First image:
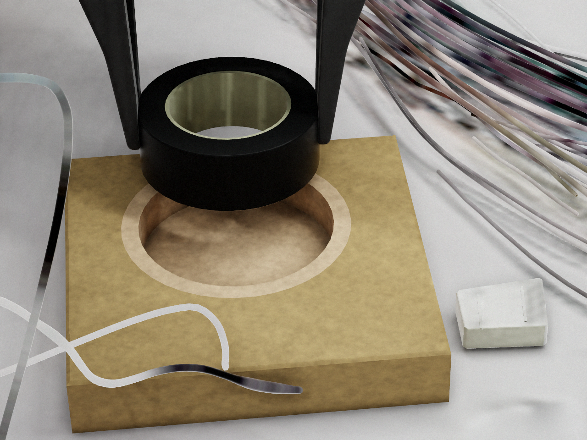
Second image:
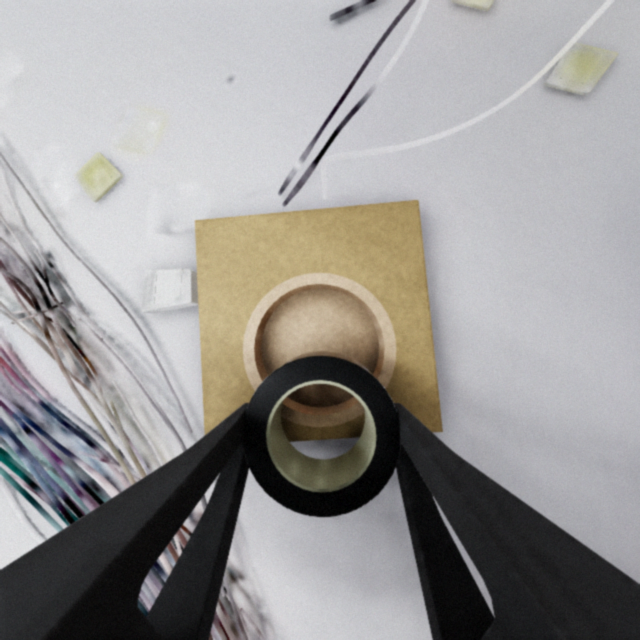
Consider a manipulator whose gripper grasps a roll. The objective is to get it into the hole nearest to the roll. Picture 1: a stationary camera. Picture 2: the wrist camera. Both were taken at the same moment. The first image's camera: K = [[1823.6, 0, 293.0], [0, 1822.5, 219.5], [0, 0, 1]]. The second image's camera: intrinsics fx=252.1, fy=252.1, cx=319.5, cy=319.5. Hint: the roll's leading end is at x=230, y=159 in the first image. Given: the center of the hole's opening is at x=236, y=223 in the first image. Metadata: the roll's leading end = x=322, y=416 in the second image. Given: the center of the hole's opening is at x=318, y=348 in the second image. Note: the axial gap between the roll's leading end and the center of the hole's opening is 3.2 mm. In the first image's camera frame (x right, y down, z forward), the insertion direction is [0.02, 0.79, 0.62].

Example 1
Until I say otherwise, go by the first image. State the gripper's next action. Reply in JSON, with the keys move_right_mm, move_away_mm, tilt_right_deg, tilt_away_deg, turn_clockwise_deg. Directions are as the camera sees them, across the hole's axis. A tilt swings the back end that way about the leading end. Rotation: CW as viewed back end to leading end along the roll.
{"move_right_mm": 1.0, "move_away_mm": -29.5, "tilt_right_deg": 0, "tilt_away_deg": -1, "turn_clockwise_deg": 0}
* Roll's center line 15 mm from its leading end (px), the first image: x=228, y=119
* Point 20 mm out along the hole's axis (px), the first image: x=233, y=171
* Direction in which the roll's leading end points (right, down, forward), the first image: [0.01, 0.80, 0.60]
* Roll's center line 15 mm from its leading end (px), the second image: x=321, y=429
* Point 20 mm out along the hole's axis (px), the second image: x=316, y=351
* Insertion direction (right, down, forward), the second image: [0.03, 0.06, 1.00]
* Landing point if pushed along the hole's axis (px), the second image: x=322, y=413
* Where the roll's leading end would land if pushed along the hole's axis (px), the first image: x=230, y=167
